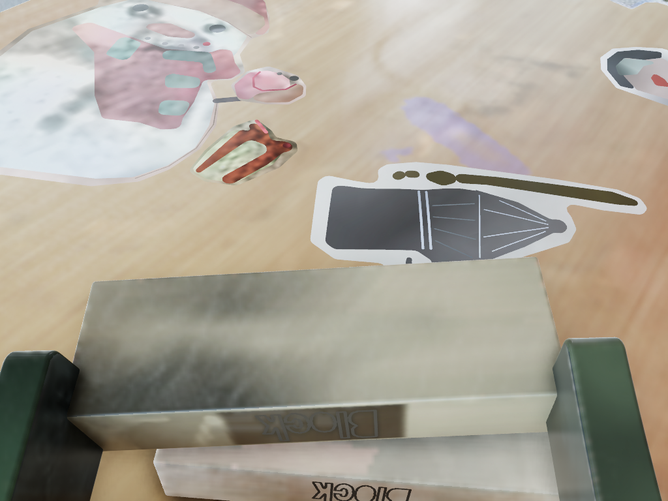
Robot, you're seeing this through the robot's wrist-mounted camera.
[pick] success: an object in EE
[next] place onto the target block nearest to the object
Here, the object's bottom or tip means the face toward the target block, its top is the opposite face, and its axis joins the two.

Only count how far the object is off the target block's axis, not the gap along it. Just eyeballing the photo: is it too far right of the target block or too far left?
It's too far left.
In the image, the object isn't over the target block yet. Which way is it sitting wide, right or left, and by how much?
Left, 8 mm
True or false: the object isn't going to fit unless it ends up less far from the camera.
False
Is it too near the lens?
Yes
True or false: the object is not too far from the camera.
True
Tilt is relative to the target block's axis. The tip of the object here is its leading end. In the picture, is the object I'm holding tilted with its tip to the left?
No
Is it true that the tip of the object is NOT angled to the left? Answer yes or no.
yes
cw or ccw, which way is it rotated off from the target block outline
ccw
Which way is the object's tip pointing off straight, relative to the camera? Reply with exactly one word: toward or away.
away
